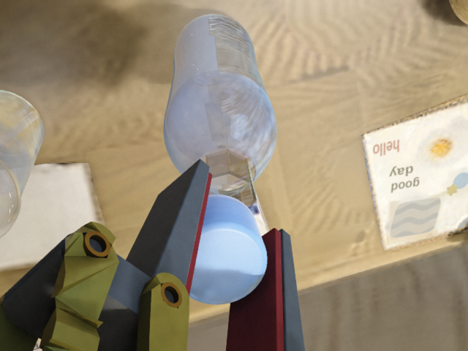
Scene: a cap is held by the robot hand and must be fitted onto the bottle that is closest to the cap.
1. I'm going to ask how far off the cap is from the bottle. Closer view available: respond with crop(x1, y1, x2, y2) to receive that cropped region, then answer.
crop(120, 120, 340, 340)
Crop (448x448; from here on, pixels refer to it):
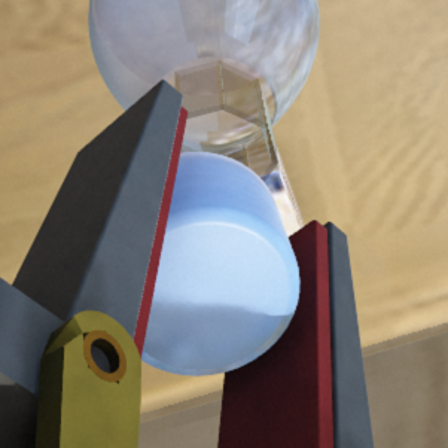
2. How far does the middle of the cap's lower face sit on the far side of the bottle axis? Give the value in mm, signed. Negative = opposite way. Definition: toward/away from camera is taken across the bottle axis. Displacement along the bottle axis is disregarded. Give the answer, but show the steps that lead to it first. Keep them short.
Leading end at [191, 231], bottle at [215, 158]
Gap along the axis ≈ 30.1 mm
Pushed straight on, it lands at [187, 138]
Its miss has a component of 21.1 px towards the camera
Scale that way ≈ 3.99 px/mm
Offset = 21.1 / 3.99 = 5.3 mm
Final answer: -5.3
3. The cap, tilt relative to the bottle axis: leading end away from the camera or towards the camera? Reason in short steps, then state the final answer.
If it were straight, the cap would be seen about 39° from end-on
It's seen about 29° from end-on
Its tail end leans 39 - 29 = 10° towards the camera, so its leading end points away from the camera
Final answer: away
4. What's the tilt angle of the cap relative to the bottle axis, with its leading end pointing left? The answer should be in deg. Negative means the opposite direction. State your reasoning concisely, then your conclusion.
Leading end at [191, 231]
20 mm back along its center line: [203, 291]
If it were straight, that would be at [194, 310]
The difference has a component of 10.8 px right
At about 6.26 px/mm, that's 10.8 / 6.26 = 1.7 mm
Its tail end leans asin(1.7 / 20) = 5° that way, so its leading end points left
Final answer: 5
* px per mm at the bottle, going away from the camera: 3.9
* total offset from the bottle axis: 7.7 mm
